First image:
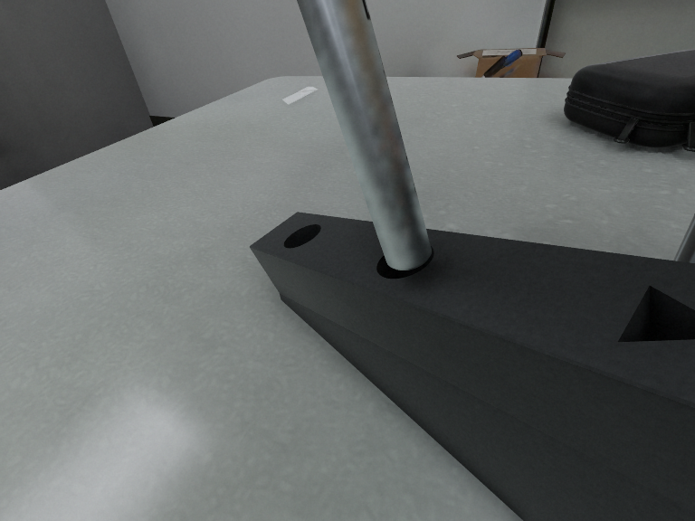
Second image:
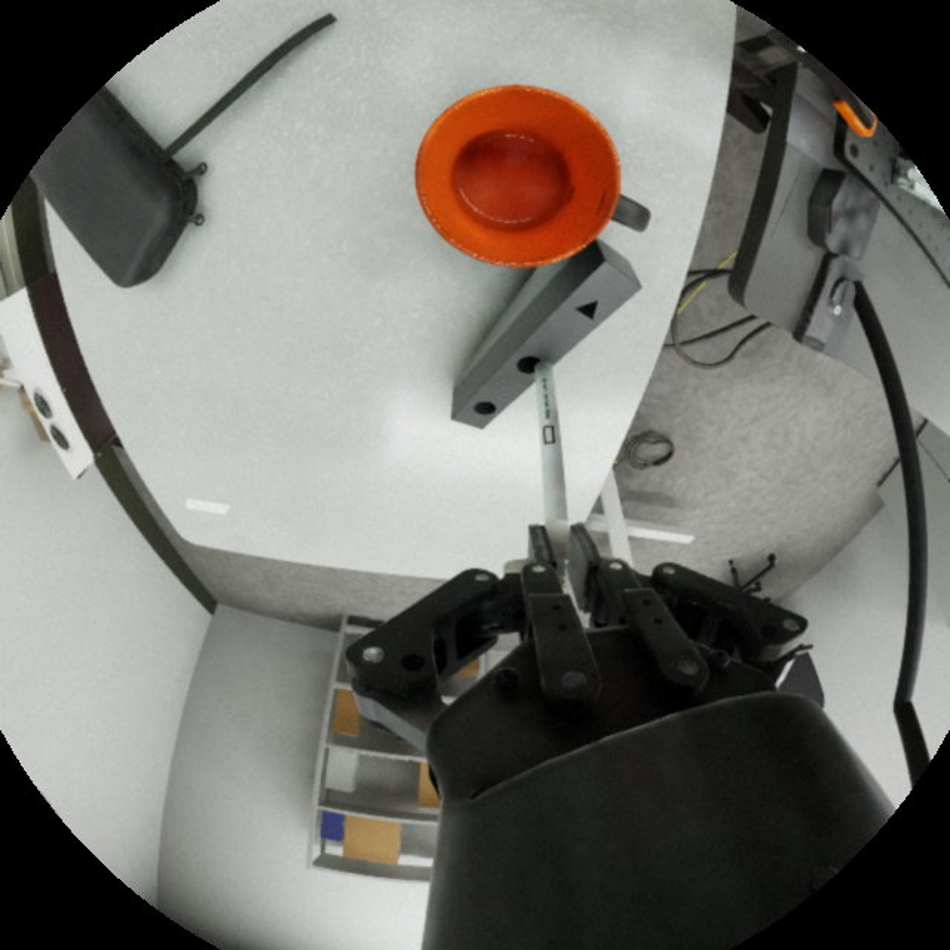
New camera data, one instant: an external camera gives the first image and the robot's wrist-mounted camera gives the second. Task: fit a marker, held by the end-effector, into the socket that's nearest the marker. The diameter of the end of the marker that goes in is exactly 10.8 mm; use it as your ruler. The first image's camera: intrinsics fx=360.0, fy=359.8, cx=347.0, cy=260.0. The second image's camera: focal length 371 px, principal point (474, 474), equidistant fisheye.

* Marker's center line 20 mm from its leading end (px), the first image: (386, 181)
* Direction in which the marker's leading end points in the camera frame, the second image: [0.04, -0.87, 0.49]
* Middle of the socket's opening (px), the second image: (529, 365)
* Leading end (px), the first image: (409, 258)
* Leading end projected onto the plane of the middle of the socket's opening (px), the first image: (416, 274)
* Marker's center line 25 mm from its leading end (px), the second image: (546, 398)
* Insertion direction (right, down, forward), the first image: [0.39, 0.79, 0.48]

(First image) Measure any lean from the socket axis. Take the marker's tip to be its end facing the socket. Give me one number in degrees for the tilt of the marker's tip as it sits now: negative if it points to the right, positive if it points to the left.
+4°

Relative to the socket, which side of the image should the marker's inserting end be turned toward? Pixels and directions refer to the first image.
Right
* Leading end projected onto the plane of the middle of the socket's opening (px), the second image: (542, 360)

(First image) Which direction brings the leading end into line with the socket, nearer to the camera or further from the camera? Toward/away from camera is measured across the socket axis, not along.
Further
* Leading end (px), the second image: (543, 366)
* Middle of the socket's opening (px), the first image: (404, 259)

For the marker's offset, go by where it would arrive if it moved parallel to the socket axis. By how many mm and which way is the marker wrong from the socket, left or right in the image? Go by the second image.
8 mm right
